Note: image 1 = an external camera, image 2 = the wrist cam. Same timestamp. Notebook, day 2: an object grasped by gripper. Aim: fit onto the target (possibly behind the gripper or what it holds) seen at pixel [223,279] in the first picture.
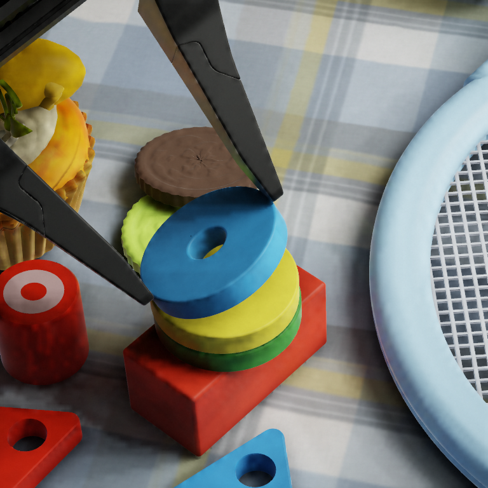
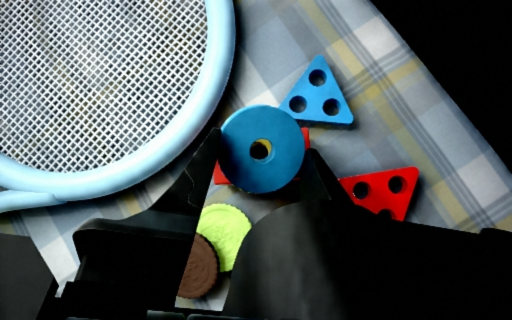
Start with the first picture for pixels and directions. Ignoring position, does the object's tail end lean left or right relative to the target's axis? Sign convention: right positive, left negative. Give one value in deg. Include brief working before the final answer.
Lower end at (219, 260)
10 mm back along its center line: (203, 237)
If it were straight, that would be at (217, 236)
The difference has a component of 14.7 px left
At about 3.54 px/mm, that's 14.7 / 3.54 = 4.2 mm
Its tail end leans asin(4.2 / 10) = 25° that way, so its lower end points right
Final answer: -25
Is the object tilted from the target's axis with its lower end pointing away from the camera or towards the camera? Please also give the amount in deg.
Towards, 6°
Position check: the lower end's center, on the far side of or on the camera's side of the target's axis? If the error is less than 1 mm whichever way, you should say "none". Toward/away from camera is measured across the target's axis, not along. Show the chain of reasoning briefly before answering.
Lower end at (219, 260), target at (223, 279)
Gap along the axis ≈ 10.5 mm
Pushed straight on, it lands at (221, 284)
Its miss has a component of 5.5 px towards the camera
Scale that way ≈ 2.57 px/mm
Offset = 5.5 / 2.57 = 2.1 mm
Final answer: Camera's side
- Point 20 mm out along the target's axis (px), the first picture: (220, 232)
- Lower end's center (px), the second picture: (259, 147)
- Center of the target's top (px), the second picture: (257, 152)
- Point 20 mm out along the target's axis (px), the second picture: (253, 147)
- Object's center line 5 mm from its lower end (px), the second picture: (261, 150)
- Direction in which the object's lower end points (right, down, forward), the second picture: [-0.16, -0.25, 0.96]
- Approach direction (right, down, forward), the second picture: [0.10, 0.10, 0.99]
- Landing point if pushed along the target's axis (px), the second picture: (261, 150)
